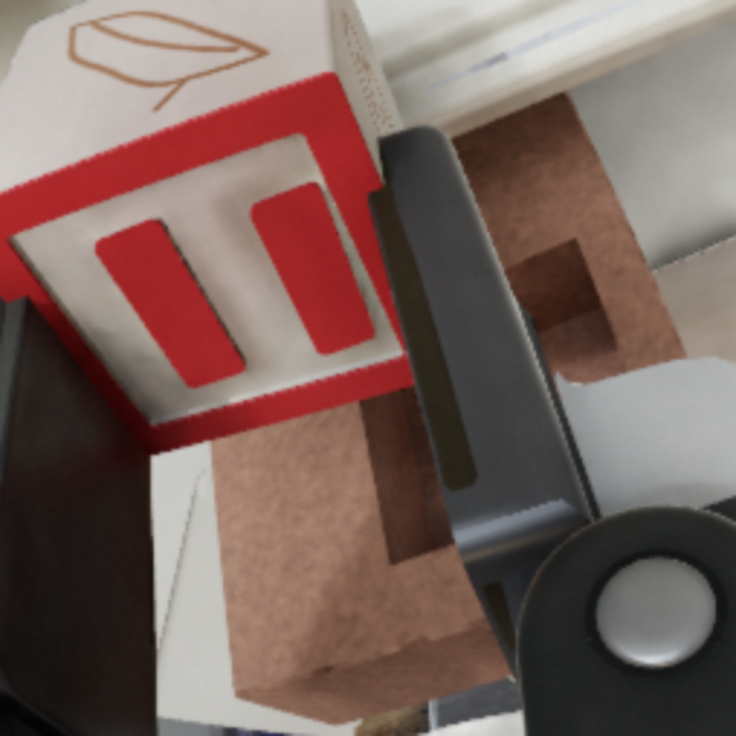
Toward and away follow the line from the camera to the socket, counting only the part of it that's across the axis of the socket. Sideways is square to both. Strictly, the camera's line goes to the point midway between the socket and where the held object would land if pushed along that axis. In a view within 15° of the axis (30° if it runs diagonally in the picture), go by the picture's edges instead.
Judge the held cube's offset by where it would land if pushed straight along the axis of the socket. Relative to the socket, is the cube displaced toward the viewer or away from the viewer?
Toward the viewer
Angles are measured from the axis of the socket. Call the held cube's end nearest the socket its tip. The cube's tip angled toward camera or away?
toward
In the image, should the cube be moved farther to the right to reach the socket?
Yes
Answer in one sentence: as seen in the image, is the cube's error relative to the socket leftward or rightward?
Its error is leftward.
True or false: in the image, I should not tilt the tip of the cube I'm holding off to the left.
True
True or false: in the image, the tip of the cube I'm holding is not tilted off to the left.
False
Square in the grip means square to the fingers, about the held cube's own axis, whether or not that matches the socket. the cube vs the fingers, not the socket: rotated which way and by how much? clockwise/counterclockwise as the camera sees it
clockwise, 4.6°
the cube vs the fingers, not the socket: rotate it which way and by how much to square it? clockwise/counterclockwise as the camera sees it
counterclockwise, 4.6°
